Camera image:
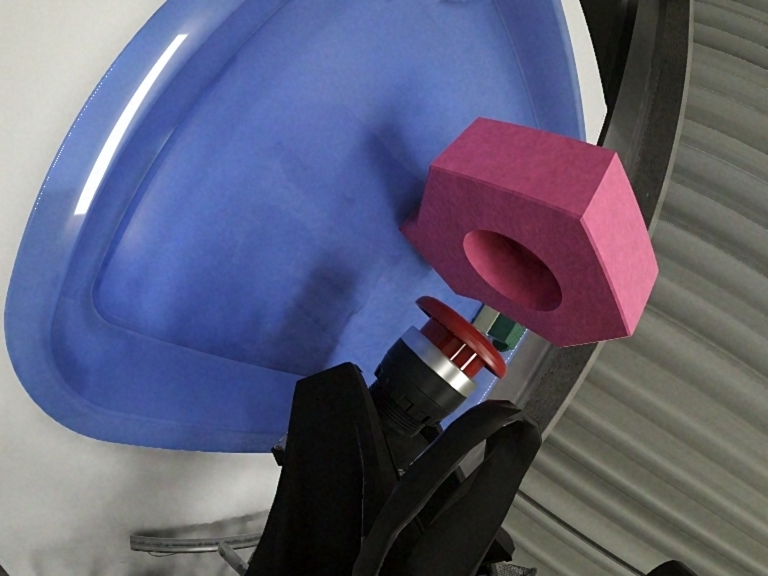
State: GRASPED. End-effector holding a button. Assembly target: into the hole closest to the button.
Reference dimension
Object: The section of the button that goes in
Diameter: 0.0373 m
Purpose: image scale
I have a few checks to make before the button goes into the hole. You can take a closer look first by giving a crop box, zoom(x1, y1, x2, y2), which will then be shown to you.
zoom(350, 140, 690, 480)
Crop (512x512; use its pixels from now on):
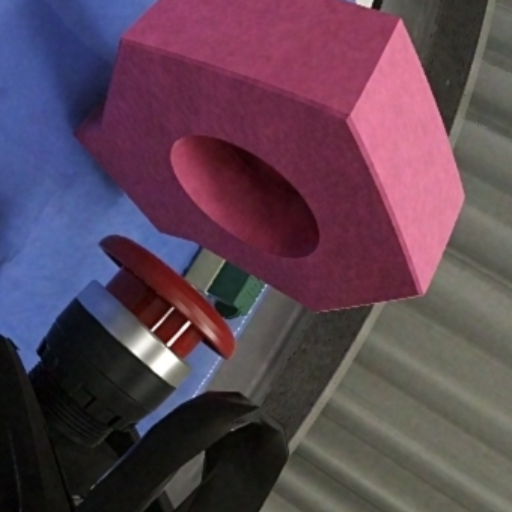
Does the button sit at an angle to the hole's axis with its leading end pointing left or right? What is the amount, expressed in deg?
Right, 4°
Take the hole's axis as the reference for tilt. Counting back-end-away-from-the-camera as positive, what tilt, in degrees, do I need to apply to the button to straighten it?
-9 degrees
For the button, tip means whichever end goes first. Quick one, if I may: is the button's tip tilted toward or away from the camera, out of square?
Toward
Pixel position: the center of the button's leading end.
(182, 280)
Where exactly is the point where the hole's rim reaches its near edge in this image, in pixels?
(268, 163)
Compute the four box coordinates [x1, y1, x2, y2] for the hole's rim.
[170, 135, 319, 258]
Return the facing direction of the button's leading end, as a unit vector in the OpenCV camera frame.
[0.67, -0.74, 0.02]
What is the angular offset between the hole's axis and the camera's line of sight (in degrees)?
64°
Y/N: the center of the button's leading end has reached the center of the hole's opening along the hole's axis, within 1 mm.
No
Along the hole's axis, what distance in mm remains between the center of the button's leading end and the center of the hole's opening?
23.3 mm
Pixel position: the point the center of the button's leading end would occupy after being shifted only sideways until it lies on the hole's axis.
(182, 281)
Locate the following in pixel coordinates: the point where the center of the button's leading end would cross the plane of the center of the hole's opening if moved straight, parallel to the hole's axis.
(241, 200)
